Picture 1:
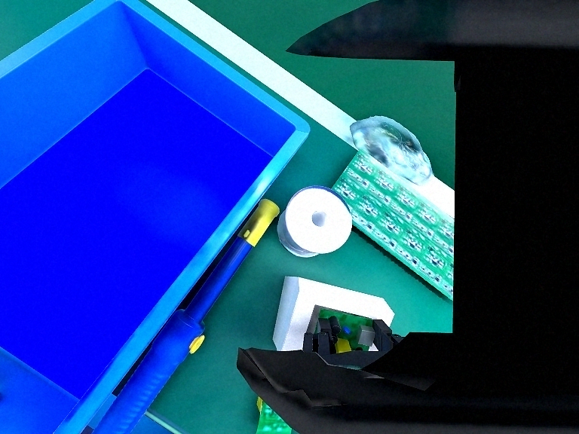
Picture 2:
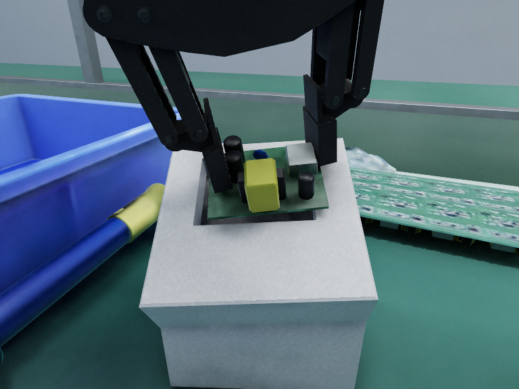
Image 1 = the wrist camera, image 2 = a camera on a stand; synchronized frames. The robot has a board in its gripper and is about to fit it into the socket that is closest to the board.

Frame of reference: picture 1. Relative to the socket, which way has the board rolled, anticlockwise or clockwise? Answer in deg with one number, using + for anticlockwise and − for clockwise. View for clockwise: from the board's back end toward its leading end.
3

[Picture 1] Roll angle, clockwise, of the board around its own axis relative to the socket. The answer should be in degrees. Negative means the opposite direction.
-3

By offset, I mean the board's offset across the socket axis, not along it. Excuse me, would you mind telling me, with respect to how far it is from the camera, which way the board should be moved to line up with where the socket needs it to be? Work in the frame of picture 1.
Nearer the camera

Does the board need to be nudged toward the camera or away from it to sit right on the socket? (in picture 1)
Toward it

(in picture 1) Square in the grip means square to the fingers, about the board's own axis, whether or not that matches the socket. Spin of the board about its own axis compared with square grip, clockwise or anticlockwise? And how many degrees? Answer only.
11° clockwise

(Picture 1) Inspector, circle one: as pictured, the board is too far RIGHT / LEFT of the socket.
Right

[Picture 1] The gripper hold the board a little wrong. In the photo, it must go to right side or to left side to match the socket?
Left side

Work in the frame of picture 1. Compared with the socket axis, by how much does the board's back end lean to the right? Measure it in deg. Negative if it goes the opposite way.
0

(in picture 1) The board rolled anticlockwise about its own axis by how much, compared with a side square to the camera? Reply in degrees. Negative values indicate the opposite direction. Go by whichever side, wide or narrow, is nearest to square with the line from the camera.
-31

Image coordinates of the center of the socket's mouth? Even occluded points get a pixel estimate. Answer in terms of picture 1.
(336, 330)

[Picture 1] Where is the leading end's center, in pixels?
(343, 333)

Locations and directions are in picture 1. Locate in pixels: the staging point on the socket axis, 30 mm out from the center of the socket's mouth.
(345, 359)

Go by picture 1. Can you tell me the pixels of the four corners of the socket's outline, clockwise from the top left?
(314, 304), (372, 318), (357, 355), (302, 342)

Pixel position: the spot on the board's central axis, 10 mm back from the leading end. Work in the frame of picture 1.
(346, 341)

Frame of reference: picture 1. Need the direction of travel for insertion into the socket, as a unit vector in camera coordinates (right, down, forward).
[0.00, -0.20, 0.98]

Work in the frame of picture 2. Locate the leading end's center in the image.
(265, 180)

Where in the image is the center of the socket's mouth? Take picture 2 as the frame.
(254, 186)

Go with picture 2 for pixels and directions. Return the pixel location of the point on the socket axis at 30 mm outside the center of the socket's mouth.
(246, 134)

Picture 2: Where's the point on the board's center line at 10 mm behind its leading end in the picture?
(263, 164)

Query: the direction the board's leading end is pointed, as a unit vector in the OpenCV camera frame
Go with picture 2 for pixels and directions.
[0.10, 0.62, 0.78]

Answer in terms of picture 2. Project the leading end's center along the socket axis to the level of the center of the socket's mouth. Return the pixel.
(265, 184)

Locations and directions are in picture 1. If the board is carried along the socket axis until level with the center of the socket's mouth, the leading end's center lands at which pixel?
(342, 331)

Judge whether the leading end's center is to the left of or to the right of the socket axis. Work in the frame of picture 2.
right

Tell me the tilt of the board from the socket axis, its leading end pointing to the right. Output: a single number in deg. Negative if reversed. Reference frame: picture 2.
1
